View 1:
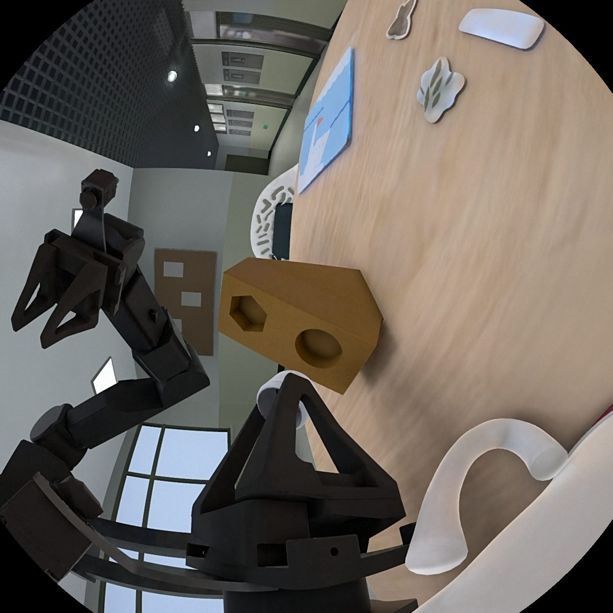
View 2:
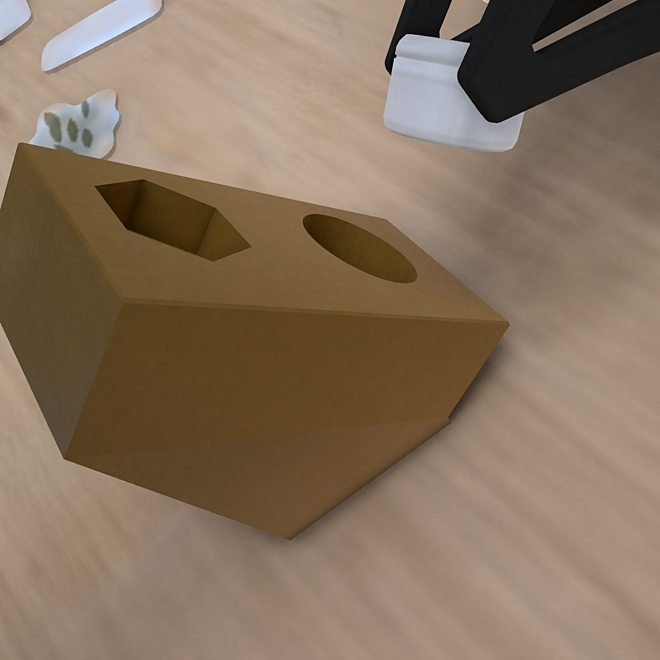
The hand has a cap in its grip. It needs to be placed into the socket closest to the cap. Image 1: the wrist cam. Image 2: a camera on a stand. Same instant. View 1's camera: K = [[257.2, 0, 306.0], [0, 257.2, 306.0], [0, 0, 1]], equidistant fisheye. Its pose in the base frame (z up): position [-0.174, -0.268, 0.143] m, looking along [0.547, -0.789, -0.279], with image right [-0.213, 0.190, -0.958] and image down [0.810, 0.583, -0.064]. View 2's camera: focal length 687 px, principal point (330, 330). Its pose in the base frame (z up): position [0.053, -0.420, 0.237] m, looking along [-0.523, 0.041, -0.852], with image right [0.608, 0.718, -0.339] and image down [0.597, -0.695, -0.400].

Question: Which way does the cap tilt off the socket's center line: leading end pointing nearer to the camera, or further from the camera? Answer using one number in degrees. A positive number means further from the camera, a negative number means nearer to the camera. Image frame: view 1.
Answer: 13
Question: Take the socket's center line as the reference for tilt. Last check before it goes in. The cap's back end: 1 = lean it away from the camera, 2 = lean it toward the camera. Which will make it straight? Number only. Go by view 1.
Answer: 1
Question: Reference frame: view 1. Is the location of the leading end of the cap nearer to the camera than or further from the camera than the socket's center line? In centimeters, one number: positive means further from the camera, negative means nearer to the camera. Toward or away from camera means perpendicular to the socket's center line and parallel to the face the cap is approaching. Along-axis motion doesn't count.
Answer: 0.83
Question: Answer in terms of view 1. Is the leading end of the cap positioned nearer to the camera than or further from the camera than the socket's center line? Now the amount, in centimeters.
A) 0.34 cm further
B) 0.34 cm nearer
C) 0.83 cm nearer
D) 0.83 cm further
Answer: D
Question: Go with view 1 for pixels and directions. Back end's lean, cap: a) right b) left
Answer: b
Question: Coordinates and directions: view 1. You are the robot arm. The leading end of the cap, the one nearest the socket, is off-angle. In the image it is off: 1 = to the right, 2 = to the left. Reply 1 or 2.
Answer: 1
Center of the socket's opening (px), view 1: (318, 349)
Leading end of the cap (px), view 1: (296, 392)
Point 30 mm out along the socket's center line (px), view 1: (303, 378)
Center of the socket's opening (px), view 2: (360, 247)
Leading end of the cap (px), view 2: (447, 139)
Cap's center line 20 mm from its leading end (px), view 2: (466, 52)
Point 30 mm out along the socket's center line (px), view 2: (414, 146)
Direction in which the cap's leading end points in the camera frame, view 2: [-0.16, 0.91, 0.38]
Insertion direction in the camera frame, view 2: [-0.43, 0.80, 0.41]
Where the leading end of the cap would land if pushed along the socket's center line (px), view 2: (378, 263)
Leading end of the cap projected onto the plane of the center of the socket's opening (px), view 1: (314, 357)
